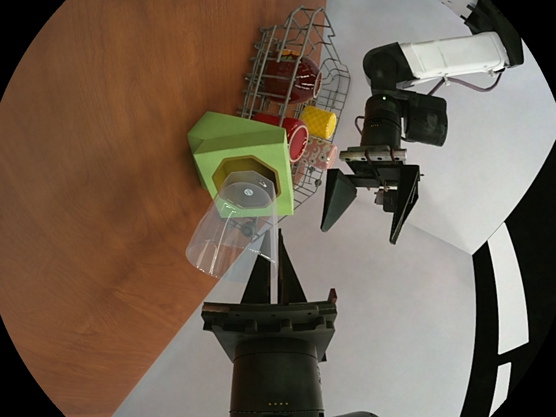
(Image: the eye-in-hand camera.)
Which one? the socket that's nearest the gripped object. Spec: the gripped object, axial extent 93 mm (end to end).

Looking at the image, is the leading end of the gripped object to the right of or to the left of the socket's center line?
right

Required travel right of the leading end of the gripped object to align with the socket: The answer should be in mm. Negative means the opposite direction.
-4.9

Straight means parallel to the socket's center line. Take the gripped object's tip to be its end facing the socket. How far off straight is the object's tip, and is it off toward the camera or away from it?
4°, toward the camera

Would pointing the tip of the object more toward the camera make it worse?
Yes

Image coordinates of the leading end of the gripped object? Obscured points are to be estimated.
(248, 191)

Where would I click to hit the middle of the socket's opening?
(246, 185)

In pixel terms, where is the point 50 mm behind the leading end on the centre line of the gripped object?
(240, 227)

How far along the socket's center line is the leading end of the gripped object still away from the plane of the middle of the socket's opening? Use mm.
9.2 mm

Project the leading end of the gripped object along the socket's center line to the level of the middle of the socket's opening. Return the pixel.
(250, 185)

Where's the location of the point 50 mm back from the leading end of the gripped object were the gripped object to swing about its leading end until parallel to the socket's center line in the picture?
(240, 224)
